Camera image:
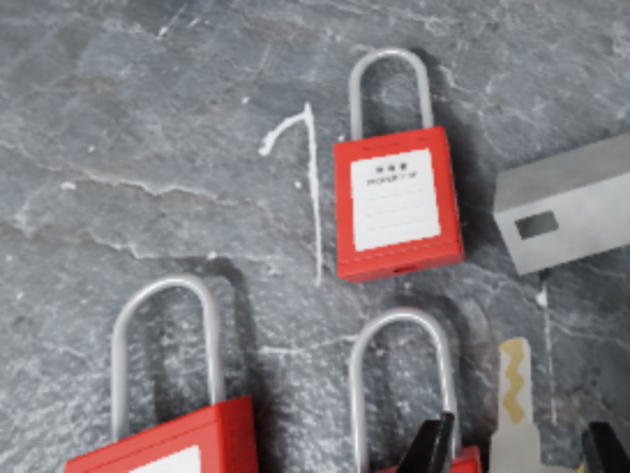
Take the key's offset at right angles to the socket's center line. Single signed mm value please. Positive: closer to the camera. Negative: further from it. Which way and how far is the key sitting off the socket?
-12.8
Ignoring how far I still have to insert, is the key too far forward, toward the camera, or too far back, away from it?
It's too far back.
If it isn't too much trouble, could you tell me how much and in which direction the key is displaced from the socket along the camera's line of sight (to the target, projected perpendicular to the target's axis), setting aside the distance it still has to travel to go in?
12.8 mm away from the camera
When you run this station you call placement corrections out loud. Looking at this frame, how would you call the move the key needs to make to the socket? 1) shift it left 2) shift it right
2
